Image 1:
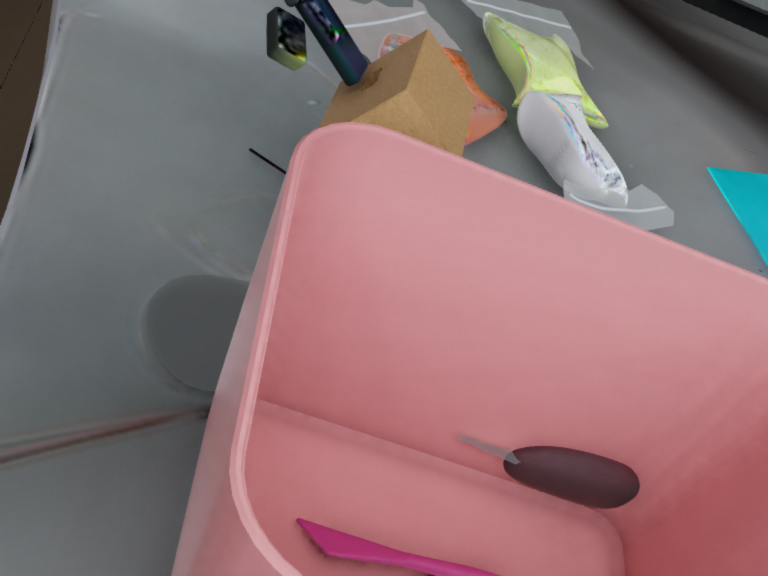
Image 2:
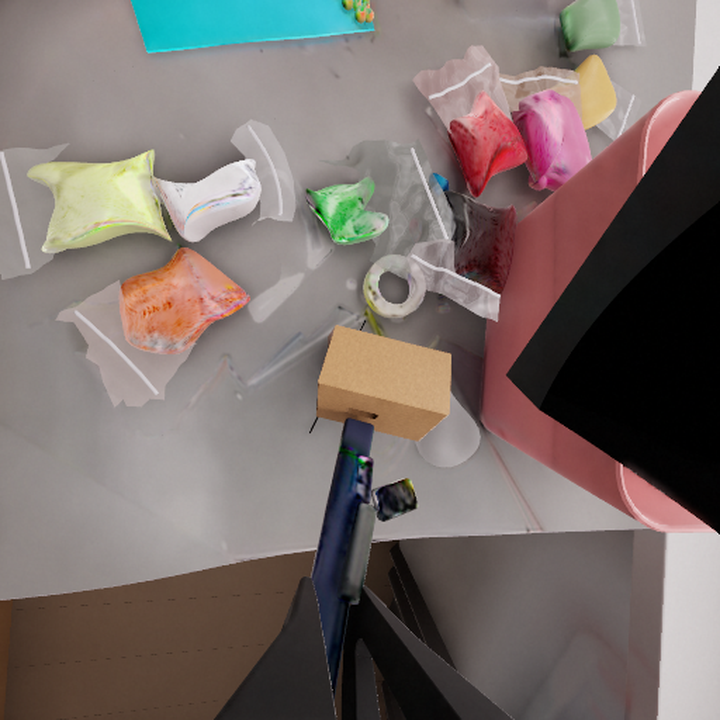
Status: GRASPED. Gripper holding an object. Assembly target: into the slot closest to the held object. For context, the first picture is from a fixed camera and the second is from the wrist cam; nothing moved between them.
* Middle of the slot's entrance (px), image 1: (371, 79)
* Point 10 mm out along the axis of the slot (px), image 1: (354, 56)
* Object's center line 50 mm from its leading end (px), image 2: (334, 545)
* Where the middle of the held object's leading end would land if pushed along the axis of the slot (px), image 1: (363, 84)
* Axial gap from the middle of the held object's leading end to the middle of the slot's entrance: 3.0 mm
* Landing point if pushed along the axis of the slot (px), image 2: (361, 416)
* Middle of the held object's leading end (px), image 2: (359, 421)
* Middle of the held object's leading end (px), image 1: (359, 77)
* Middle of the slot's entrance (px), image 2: (361, 413)
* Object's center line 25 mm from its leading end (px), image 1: (319, 15)
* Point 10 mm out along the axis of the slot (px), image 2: (357, 434)

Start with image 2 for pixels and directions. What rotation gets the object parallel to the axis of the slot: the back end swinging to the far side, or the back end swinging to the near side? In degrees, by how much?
Far side, 3 deg

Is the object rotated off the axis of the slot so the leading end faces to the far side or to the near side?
Far side

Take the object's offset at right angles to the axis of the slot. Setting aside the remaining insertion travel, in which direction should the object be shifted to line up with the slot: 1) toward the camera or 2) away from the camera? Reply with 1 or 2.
1

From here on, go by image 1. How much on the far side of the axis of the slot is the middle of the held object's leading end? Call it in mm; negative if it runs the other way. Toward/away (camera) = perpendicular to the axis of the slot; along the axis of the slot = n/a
1.0

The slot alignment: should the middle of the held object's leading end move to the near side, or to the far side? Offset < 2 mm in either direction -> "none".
none
